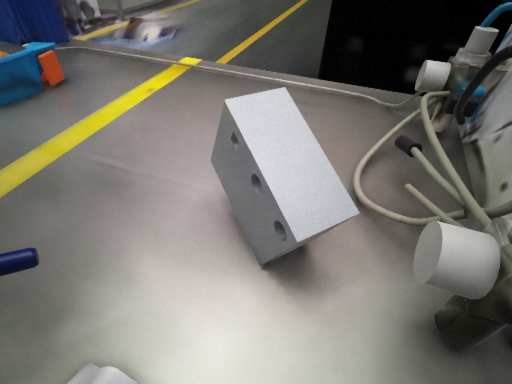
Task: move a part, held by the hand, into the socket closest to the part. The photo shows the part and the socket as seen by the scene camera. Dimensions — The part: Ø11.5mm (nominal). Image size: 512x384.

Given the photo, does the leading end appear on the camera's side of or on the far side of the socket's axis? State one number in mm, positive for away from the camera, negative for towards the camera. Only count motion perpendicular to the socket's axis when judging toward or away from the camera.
+7.0

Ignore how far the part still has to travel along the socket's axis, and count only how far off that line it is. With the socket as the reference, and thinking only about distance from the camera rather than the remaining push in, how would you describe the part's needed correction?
Closer to the camera

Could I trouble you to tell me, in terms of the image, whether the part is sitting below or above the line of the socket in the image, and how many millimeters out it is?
Above, 2.2 mm

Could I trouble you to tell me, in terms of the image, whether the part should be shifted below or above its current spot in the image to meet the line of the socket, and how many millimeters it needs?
Below, 2.2 mm

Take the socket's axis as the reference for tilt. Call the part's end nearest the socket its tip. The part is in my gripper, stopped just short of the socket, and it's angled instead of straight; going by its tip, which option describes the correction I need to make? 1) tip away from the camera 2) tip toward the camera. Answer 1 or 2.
2

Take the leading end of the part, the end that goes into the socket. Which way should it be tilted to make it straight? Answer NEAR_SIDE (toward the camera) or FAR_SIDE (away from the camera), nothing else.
NEAR_SIDE

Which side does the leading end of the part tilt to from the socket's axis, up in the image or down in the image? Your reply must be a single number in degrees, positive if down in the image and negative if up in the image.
+7
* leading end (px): [37, 256]
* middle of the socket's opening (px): [256, 184]
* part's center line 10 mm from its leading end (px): [13, 261]
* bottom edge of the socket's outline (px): [260, 194]
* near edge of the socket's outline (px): [260, 182]
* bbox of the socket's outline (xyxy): [251, 173, 262, 194]
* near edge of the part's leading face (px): [35, 256]
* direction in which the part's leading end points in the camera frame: [0.84, -0.18, 0.52]
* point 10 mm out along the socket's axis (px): [243, 188]
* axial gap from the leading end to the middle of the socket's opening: 133.6 mm
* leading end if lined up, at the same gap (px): [34, 261]
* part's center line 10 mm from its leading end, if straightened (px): [15, 263]
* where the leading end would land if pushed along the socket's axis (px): [251, 182]
